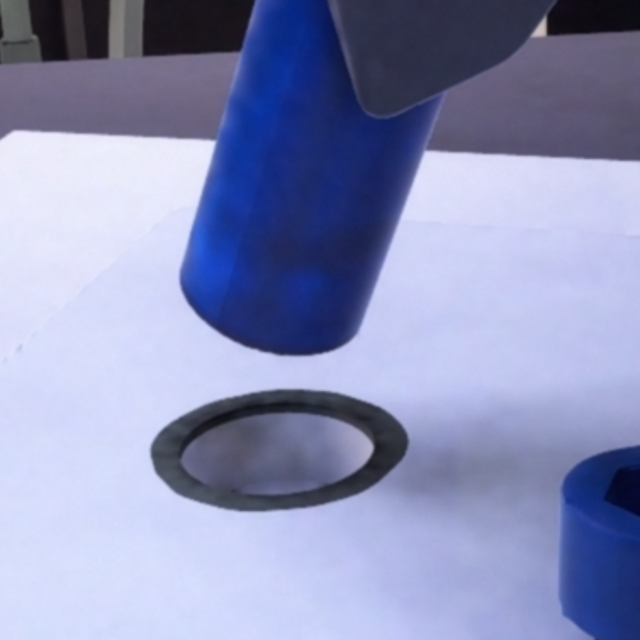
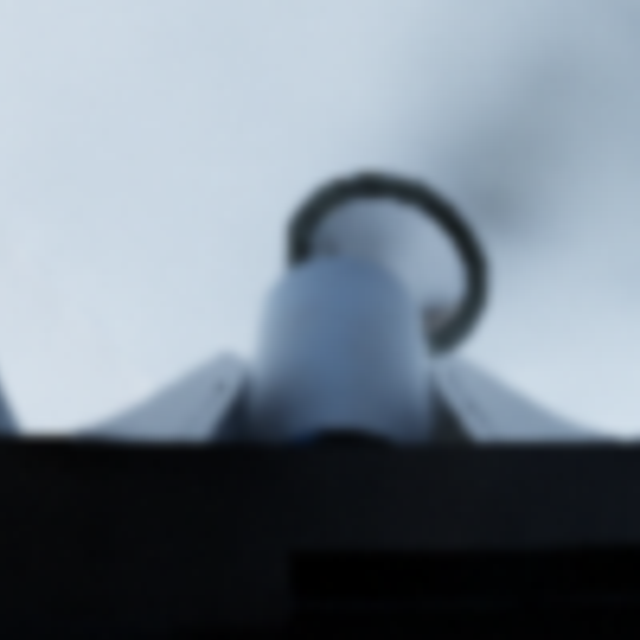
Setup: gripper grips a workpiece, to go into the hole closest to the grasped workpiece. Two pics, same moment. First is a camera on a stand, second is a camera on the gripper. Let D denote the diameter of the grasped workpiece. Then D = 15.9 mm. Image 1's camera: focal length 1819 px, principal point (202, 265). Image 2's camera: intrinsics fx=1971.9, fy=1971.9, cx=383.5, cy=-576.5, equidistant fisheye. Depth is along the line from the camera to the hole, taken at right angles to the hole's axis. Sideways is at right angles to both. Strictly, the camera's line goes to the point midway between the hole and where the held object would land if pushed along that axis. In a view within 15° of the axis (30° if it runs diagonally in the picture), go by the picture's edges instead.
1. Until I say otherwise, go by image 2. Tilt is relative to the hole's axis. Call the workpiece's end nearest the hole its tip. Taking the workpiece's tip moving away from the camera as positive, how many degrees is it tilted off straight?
21°
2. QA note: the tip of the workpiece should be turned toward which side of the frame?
Right
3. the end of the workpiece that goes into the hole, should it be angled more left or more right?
right
